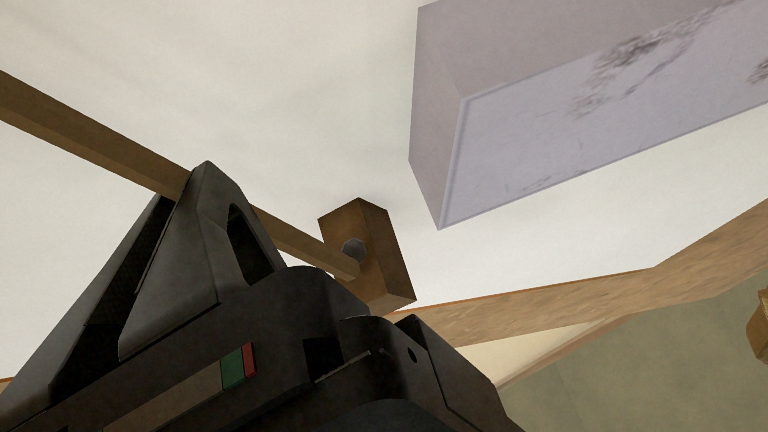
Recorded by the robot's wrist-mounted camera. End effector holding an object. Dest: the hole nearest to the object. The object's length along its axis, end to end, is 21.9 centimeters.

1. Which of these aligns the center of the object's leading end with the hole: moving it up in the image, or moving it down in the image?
Up
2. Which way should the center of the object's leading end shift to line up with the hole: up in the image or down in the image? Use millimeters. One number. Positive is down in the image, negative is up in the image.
-6.5
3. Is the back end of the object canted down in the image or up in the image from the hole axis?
Up
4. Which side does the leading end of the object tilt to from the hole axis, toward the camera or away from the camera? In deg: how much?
2° away
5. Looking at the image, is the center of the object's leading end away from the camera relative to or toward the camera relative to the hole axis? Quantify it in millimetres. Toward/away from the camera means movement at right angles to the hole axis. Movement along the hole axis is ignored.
4.4 mm toward
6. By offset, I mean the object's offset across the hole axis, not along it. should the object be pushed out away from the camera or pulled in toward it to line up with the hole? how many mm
pushed out away from the camera, 4.4 mm
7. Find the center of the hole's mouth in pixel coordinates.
[353, 252]
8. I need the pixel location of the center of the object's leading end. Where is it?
[349, 269]
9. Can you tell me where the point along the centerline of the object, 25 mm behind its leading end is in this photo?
[315, 252]
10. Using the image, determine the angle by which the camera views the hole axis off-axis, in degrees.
32
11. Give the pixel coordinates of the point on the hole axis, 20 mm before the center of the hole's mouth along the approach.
[324, 243]
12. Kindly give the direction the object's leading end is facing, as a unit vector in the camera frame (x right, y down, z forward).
[0.42, 0.30, 0.86]
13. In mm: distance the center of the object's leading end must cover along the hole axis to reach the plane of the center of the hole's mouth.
6.2 mm
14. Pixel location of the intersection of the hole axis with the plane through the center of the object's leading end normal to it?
[344, 249]
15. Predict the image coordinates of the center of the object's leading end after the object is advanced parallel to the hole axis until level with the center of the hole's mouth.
[357, 272]
